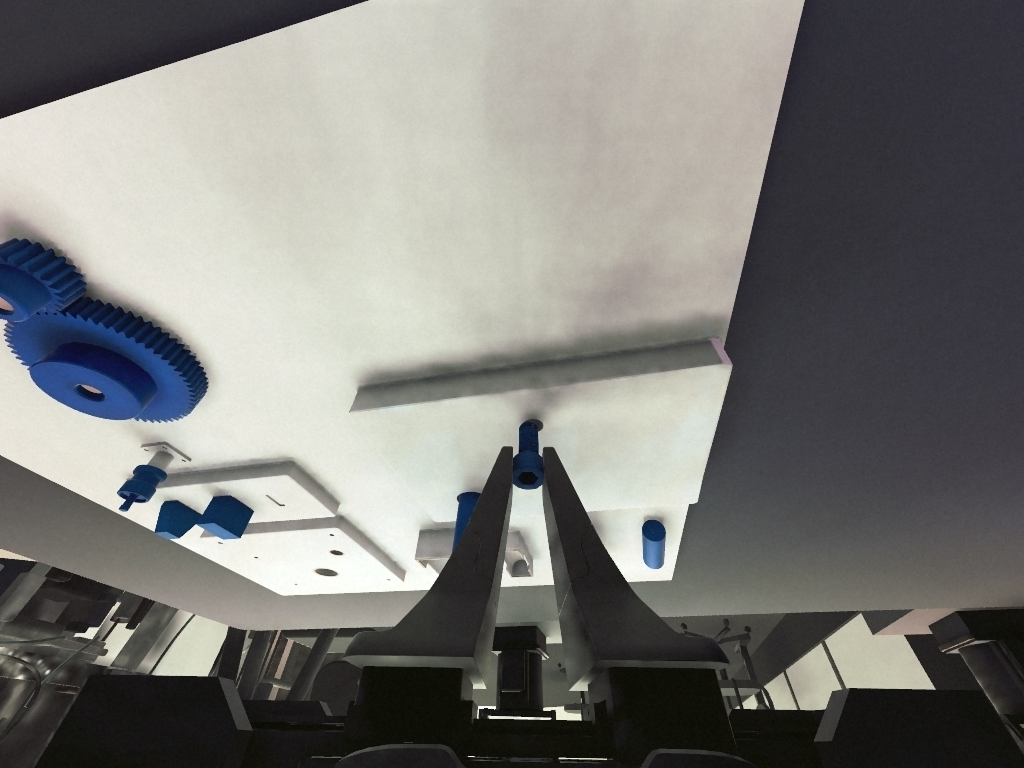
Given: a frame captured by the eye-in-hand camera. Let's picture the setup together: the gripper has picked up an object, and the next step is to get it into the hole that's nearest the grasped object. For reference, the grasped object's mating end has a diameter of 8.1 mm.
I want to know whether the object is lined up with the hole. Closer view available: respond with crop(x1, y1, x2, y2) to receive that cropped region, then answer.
crop(500, 400, 600, 500)
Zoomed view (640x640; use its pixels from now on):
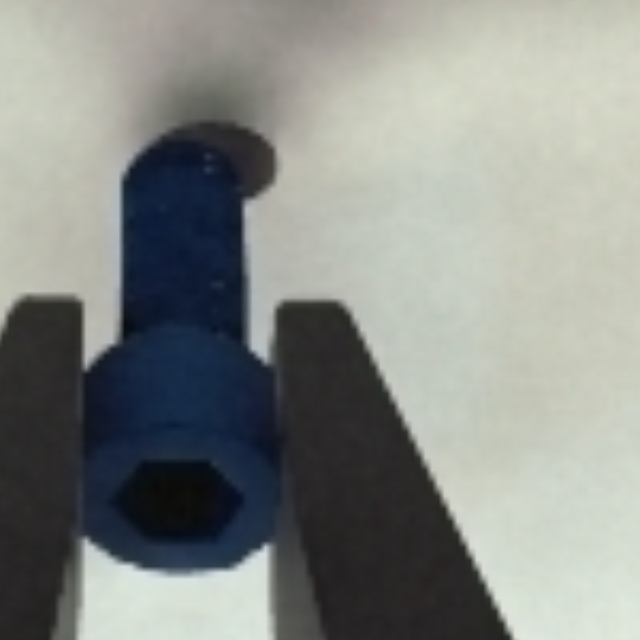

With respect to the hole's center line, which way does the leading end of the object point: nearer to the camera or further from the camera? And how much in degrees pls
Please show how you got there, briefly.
If it were straight, the object would be seen about 52° from end-on
It's seen about 40° from end-on
Its back end leans 52 - 40 = 12° nearer to the camera, so its leading end points further from the camera
=> further, 12°
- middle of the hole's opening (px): (210, 167)
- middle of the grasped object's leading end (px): (181, 180)
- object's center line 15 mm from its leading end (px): (180, 340)
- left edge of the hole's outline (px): (141, 167)
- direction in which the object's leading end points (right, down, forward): [0.04, -0.56, 0.83]
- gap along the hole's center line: 1.5 mm
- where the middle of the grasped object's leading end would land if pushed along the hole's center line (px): (181, 163)
